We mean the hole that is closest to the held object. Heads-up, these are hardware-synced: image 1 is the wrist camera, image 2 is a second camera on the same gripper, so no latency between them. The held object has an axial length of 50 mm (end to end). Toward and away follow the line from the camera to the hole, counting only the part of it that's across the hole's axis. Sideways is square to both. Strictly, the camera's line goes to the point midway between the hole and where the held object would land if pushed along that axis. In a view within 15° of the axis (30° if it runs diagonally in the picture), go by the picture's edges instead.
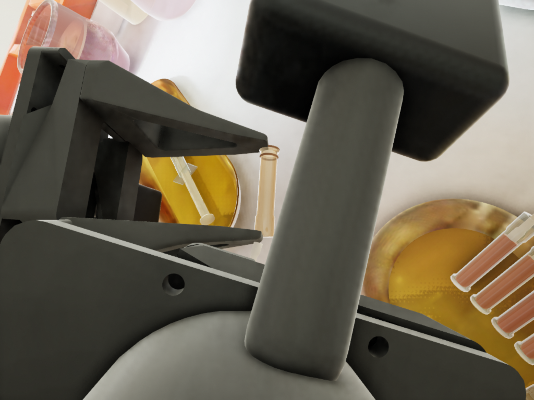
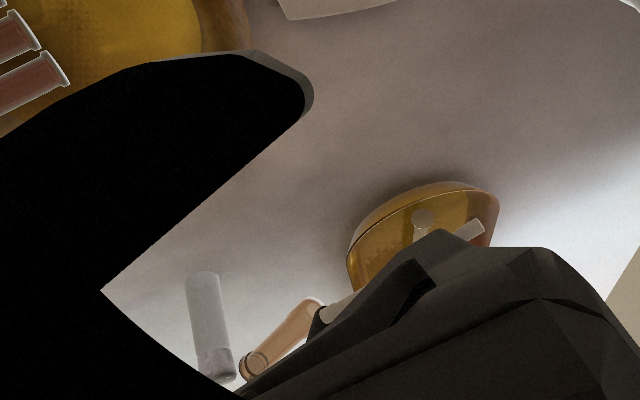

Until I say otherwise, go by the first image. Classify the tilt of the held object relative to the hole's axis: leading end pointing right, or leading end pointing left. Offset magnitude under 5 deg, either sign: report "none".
right
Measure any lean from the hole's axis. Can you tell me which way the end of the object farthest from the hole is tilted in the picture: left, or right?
Left
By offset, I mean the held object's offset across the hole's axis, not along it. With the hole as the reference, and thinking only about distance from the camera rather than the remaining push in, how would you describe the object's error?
Closer to the camera than the target
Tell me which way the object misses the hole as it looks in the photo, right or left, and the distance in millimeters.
Left, 2.4 millimeters
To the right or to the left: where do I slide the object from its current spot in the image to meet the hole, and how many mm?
To the right, 2.4 mm
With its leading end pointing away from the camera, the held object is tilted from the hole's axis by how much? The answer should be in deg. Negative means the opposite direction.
-10
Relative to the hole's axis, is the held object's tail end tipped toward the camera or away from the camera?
away
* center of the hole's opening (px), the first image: (263, 235)
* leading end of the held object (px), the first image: (258, 242)
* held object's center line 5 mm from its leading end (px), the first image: (255, 253)
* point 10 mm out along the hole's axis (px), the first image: (263, 257)
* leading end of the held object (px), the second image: (323, 317)
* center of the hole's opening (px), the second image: (314, 310)
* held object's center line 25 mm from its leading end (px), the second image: (395, 274)
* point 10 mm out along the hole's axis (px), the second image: (331, 292)
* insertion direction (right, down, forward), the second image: [-0.48, 0.65, 0.58]
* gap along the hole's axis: 3.3 mm
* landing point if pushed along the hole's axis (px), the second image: (317, 323)
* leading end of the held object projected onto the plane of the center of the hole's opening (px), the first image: (258, 235)
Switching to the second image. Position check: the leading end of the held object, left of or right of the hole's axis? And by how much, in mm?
3.2 mm right
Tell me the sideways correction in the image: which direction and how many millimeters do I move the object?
Left, 3.2 mm
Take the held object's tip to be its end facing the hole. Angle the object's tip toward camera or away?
away
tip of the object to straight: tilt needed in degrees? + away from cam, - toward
+14°
